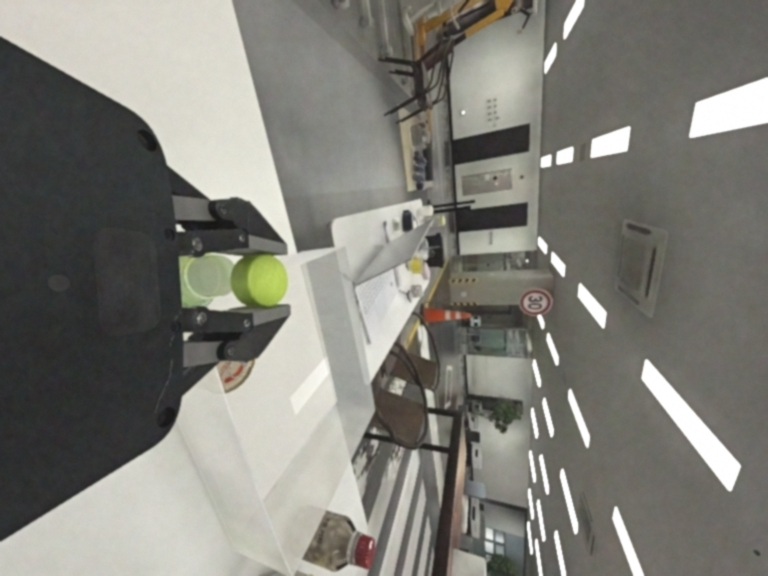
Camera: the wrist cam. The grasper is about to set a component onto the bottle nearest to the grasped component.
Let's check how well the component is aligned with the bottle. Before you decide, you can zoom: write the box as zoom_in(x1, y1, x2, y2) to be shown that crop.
zoom_in(150, 230, 290, 370)
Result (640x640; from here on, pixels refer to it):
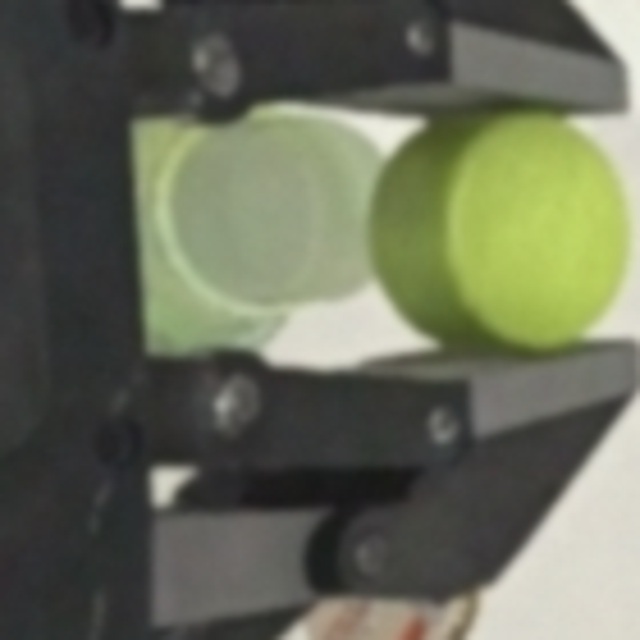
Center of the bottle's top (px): (321, 208)
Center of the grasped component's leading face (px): (477, 233)
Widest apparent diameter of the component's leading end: 240 px
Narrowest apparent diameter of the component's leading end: 201 px
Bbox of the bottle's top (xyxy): [227, 113, 403, 303]
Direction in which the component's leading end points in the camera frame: [-0.91, 0.02, 0.40]
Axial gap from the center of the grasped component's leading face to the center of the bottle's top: 29.3 mm
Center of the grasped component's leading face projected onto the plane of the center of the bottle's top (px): (310, 240)

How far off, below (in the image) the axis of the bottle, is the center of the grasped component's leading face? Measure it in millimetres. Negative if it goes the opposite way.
4.3
